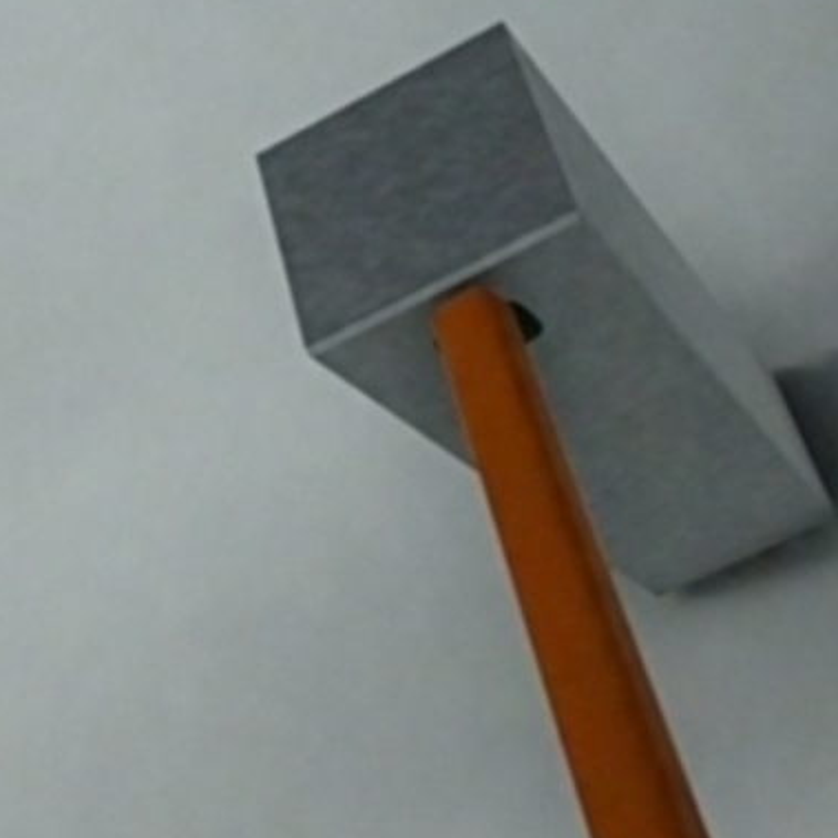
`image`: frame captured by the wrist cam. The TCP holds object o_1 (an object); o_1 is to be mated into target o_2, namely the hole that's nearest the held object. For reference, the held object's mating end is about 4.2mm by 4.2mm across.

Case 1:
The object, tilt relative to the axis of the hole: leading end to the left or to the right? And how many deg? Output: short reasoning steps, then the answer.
Leading end at [469, 307]
20 mm back along its center line: [581, 636]
If it were straight, that would be at [580, 638]
The difference has a component of 1.5 px to the right
At about 20.1 px/mm, that's 1.5 / 20.1 = 0.1 mm
Its tail end leans asin(0.1 / 20) = 0° that way
Answer: 0 degrees

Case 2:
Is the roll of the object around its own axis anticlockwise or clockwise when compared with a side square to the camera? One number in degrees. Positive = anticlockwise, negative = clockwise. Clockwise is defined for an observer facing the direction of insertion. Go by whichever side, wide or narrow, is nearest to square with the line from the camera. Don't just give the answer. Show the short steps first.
Across its leading end, its midline runs from [441, 324] to [497, 289]
Square to the camera, that would run from [436, 318] to [502, 295]
So it's rolled about 23° anticlockwise
Answer: 23

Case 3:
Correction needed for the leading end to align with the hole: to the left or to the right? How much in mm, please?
0.6 mm right

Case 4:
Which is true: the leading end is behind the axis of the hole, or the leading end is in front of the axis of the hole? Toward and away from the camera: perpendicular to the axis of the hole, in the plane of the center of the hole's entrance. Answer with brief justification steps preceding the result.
Leading end at [469, 307], hole at [489, 335]
Gap along the axis ≈ 1.2 mm
Pushed straight in, it lands at [463, 289]
Its miss has a component of 52.1 px toward the viewer
Scale that way ≈ 8.35 px/mm
Offset = 52.1 / 8.35 = 6.2 mm
Answer: in front

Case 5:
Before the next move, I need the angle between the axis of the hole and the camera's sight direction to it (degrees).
61

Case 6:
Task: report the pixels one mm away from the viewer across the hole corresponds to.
7.9

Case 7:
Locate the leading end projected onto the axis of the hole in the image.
[494, 352]
